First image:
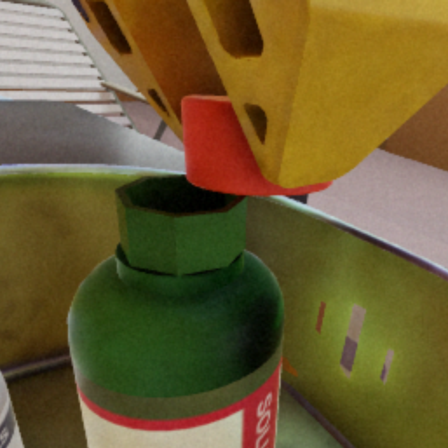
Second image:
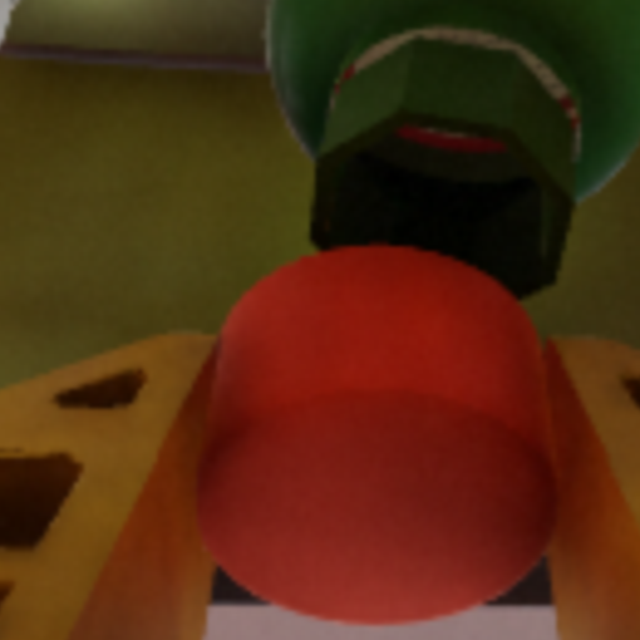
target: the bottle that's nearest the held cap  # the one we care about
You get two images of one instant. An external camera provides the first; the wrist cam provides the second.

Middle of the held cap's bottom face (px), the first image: (262,180)
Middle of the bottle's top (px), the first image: (183,193)
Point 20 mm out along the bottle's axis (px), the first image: (179,77)
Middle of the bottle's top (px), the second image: (436,222)
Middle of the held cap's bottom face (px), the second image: (379,362)
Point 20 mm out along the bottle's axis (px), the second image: (408,429)
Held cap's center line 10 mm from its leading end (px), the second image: (377,467)
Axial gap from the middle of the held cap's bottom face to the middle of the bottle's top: 3 mm
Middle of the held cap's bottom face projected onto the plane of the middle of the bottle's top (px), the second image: (383,338)
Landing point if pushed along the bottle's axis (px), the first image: (261,192)

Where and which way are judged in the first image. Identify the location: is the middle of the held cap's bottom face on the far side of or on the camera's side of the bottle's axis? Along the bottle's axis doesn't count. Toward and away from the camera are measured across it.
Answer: Far side

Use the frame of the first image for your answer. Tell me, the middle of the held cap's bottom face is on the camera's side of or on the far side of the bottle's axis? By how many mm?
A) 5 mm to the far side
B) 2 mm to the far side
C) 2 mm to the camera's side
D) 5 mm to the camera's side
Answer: B

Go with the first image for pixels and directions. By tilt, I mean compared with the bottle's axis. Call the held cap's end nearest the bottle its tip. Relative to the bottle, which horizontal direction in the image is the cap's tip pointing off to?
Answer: Right

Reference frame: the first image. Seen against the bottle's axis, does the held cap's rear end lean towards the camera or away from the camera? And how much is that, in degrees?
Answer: Away, 7 degrees

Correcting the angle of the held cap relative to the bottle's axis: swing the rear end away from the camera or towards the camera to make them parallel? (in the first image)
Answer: Towards
